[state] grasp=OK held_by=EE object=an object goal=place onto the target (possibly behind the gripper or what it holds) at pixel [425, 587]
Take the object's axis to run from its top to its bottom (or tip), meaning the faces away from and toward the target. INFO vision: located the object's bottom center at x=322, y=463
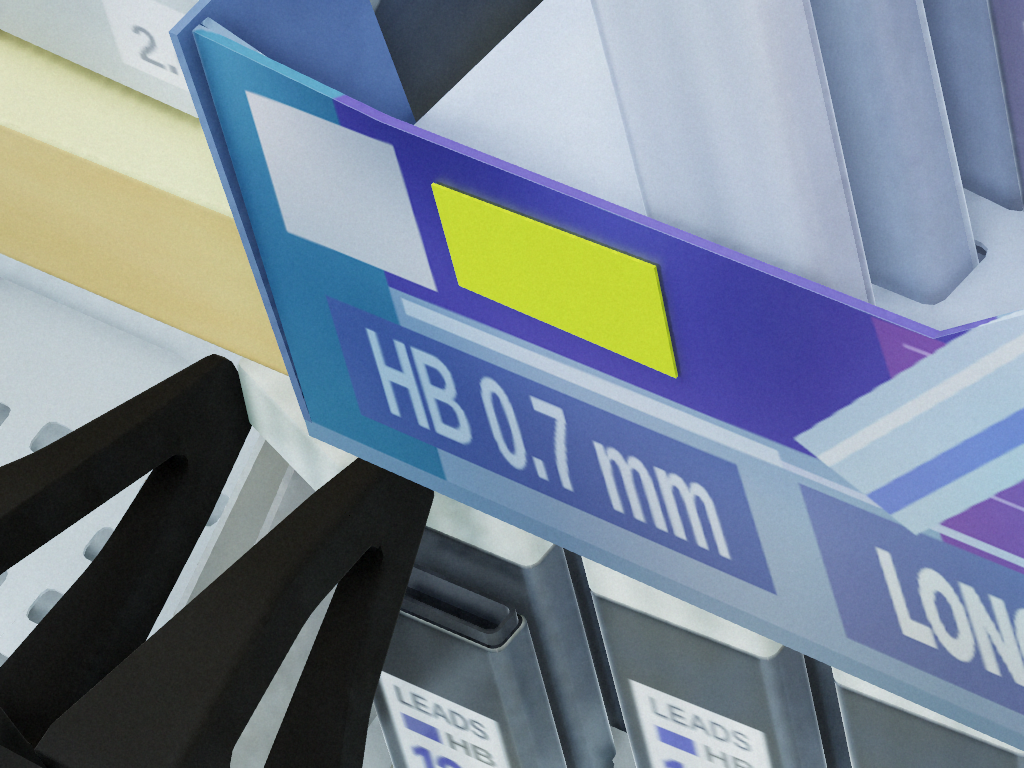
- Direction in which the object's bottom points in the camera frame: [0.12, 0.75, 0.65]
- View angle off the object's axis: 49 deg
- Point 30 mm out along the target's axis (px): x=384, y=445
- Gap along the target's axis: 19 mm
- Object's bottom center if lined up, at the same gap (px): x=399, y=496
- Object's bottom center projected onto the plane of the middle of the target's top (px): x=350, y=553
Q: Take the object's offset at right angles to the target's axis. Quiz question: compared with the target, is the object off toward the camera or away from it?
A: Away from it
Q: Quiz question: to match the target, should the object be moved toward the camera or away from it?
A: Toward it
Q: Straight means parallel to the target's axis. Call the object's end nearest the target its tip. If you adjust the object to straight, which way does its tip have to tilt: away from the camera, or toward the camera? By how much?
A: Away from the camera, 2 degrees
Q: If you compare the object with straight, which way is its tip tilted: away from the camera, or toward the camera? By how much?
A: Toward the camera, 2 degrees
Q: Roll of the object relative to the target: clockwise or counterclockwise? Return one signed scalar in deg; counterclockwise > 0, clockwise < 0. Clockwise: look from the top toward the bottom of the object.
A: -20
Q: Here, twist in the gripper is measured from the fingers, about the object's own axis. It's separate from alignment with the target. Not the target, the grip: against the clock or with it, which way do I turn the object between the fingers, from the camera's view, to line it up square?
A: against
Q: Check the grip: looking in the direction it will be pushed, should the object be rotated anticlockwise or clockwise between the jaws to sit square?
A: It should be rotated anticlockwise between the jaws.
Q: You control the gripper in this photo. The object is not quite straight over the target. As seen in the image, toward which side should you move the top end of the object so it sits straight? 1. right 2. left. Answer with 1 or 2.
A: 2
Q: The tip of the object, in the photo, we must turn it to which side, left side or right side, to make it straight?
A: right
